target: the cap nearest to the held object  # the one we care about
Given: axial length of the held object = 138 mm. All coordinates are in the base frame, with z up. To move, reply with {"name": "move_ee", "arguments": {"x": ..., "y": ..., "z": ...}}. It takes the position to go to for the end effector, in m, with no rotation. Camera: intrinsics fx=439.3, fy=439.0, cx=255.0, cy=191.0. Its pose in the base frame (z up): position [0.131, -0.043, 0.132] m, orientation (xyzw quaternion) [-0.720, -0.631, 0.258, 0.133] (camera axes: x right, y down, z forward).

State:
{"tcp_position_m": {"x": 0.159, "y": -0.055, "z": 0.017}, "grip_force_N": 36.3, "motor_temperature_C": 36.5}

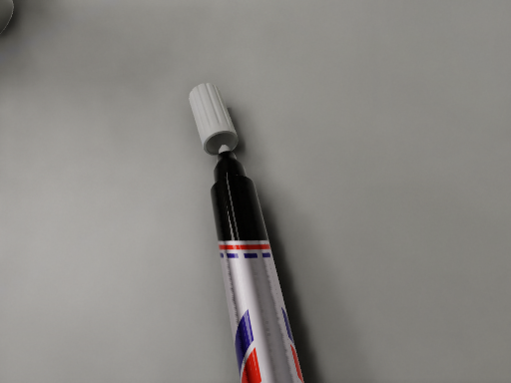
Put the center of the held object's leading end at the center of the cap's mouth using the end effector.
{"name": "move_ee", "arguments": {"x": 0.156, "y": -0.057, "z": 0.014}}
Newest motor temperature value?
36.5 C
